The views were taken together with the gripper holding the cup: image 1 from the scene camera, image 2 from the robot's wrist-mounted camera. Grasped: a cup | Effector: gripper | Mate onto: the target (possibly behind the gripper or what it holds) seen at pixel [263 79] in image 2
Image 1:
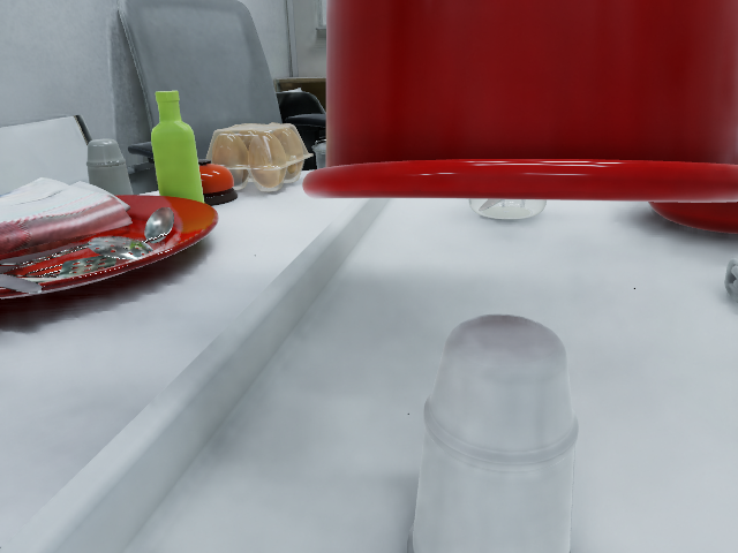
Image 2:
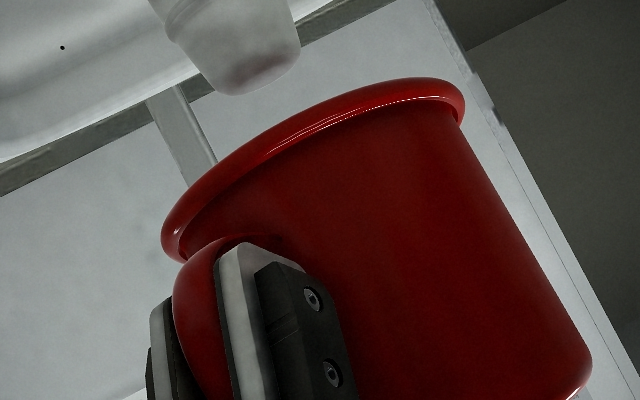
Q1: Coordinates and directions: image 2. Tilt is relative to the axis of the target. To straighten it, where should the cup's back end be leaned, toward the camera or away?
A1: It should be leaned away from the camera.

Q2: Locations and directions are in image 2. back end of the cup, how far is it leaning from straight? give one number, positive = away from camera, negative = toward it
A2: -13°

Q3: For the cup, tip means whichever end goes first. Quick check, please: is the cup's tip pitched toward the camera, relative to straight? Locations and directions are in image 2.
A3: No

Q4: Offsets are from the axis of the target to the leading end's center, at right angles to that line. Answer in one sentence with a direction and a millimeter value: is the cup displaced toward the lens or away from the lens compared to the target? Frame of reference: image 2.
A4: It is displaced 3.5 mm toward the lens.

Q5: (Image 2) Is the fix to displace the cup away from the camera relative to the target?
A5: Yes
